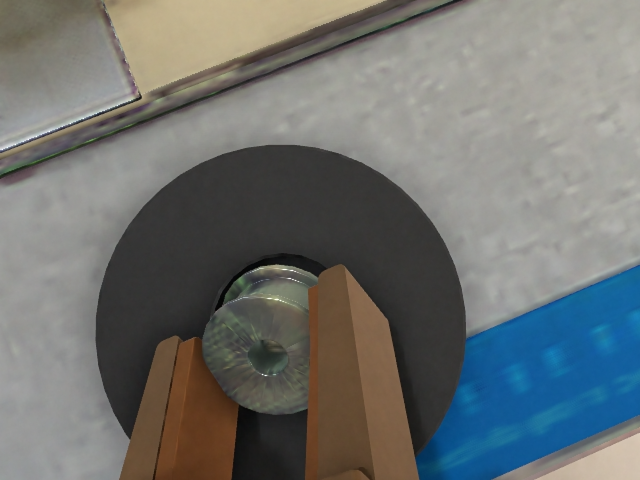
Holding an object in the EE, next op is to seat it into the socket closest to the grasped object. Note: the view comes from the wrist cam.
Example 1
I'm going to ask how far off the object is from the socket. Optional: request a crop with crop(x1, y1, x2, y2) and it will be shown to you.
crop(130, 190, 410, 470)
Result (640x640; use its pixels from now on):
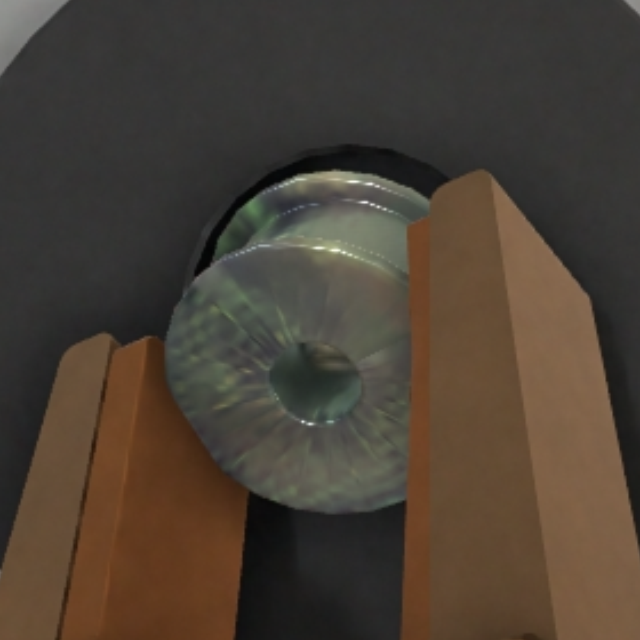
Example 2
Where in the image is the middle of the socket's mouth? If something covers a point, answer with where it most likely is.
(349, 310)
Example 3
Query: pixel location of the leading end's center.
(352, 301)
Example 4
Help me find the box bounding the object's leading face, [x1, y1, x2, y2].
[211, 169, 496, 426]
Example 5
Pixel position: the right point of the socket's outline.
(516, 310)
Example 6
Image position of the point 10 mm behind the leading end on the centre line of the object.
(317, 378)
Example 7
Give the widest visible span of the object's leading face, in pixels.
293
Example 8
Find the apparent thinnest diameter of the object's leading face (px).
247
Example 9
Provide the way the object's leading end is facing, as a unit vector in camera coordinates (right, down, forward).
[0.18, -0.40, 0.90]
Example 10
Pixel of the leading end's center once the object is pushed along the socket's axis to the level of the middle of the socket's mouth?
(352, 301)
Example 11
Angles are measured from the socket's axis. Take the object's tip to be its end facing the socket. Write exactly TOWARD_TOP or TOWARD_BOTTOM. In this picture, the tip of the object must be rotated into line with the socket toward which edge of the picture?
TOWARD_BOTTOM
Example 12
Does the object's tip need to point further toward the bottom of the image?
Yes
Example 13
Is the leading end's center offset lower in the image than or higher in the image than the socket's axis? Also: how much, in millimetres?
0.7 mm higher
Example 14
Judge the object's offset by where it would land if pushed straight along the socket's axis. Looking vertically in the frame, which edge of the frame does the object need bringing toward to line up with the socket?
The bottom edge
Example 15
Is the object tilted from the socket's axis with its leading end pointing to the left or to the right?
Right
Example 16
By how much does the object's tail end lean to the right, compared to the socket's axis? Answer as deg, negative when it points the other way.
-12.6
